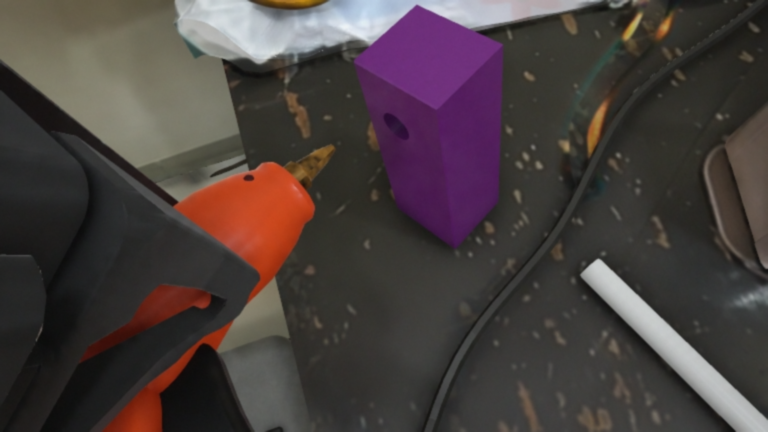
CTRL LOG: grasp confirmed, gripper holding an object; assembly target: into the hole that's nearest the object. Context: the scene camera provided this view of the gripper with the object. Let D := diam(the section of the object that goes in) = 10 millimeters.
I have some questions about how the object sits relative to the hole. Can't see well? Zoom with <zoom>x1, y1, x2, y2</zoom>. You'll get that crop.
<zoom>230, 30, 440, 240</zoom>
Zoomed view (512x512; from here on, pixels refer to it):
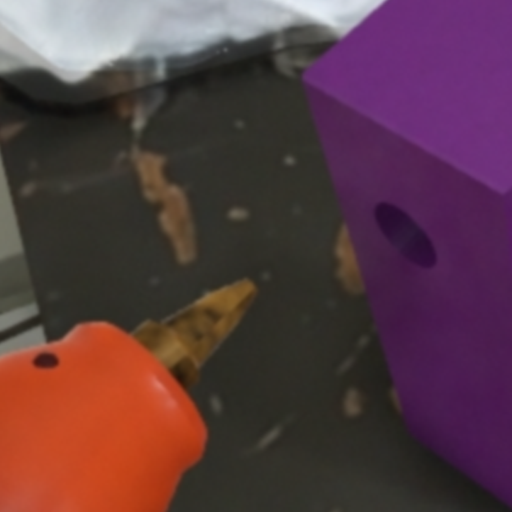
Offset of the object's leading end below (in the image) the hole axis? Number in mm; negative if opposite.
-9.2
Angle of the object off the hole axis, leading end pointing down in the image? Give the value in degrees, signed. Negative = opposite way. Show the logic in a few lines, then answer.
Leading end at (251, 286)
30 mm back along its center line: (74, 432)
If it were straight, that would be at (81, 445)
The difference has a component of 12.7 px up in the image
At about 8.27 px/mm, that's 12.7 / 8.27 = 1.5 mm
Its rear end leans asin(1.5 / 30) = 3° that way, so its leading end points down in the image
Final answer: 3
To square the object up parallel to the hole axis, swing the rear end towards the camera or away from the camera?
Away
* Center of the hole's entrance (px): (405, 235)
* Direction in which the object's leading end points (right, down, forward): [0.68, -0.64, 0.36]
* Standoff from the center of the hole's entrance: 20.6 mm
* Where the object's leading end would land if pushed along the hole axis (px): (358, 185)
